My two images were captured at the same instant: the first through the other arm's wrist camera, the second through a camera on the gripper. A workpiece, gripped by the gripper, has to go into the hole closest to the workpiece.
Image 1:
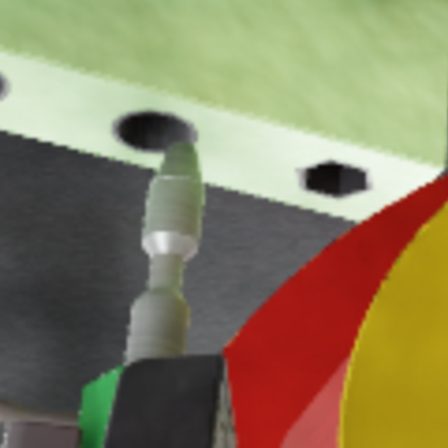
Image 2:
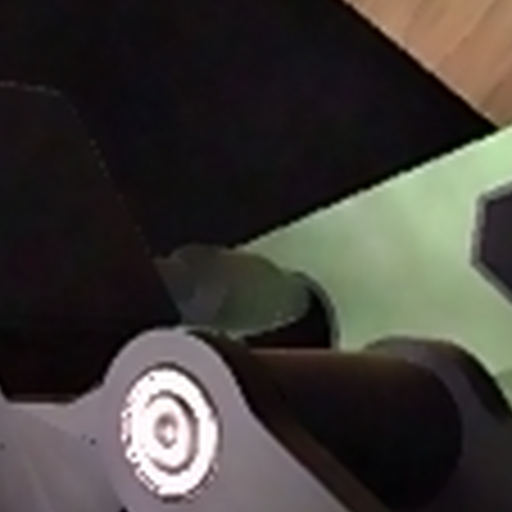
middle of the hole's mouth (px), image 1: [154, 132]
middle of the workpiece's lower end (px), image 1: [182, 147]
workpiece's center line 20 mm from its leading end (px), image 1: [160, 318]
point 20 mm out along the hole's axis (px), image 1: [130, 301]
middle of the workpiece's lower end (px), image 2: [295, 298]
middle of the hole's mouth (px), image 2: [286, 333]
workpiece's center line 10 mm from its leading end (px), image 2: [208, 287]
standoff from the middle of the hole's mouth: 1.8 mm
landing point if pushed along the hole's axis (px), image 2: [310, 300]
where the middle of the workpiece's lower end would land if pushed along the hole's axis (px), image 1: [184, 132]

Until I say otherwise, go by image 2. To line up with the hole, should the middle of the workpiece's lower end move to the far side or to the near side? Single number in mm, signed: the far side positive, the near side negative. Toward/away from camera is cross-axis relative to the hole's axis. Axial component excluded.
2.1

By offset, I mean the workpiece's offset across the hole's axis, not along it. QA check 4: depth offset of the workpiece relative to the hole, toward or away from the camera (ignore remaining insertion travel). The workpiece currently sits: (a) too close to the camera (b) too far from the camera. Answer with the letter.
a
